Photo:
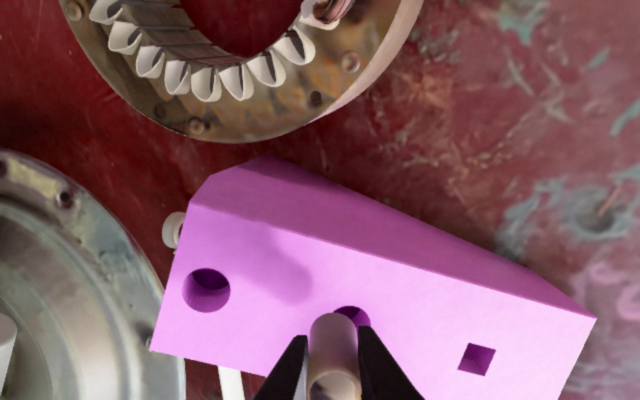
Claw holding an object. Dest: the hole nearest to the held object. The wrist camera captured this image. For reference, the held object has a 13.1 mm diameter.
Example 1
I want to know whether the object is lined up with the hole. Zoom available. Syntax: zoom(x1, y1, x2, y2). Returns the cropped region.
zoom(200, 180, 420, 400)
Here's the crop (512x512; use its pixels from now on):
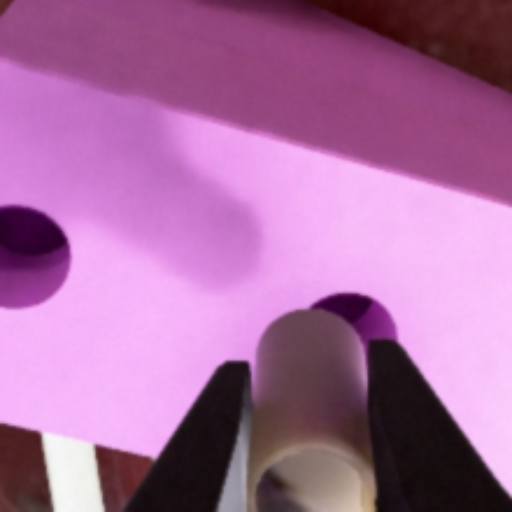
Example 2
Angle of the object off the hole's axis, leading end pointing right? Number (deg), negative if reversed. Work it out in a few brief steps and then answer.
Leading end at (309, 357)
20 mm back along its center line: (310, 458)
If it were straight, that would be at (332, 459)
The difference has a component of 21.1 px left
At about 9.79 px/mm, that's 21.1 / 9.79 = 2.2 mm
Its tail end leans asin(2.2 / 20) = 6° that way, so its leading end points right
Final answer: 6
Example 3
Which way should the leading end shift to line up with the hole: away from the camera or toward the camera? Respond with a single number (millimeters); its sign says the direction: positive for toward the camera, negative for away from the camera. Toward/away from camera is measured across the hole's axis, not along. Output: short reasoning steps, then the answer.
Leading end at (309, 357), hole at (344, 341)
Gap along the axis ≈ 13.4 mm
Pushed straight in, it lands at (298, 304)
Its miss has a component of 47.8 px toward the camera
Scale that way ≈ 6.74 px/mm
Offset = 47.8 / 6.74 = 7.1 mm
Final answer: -7.1
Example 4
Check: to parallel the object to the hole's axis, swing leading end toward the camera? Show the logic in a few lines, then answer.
Leading end at (309, 357)
20 mm back along its center line: (310, 458)
If it were straight, that would be at (332, 459)
The difference has a component of 5.9 px toward the camera
At about 8.52 px/mm, that's 5.9 / 8.52 = 0.7 mm
Its tail end leans asin(0.7 / 20) = 2° that way, so its leading end points away from the camera
Final answer: Yes
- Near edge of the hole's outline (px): (332, 294)
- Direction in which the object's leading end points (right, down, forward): [0.02, -0.23, 0.97]
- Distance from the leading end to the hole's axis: 8.6 mm
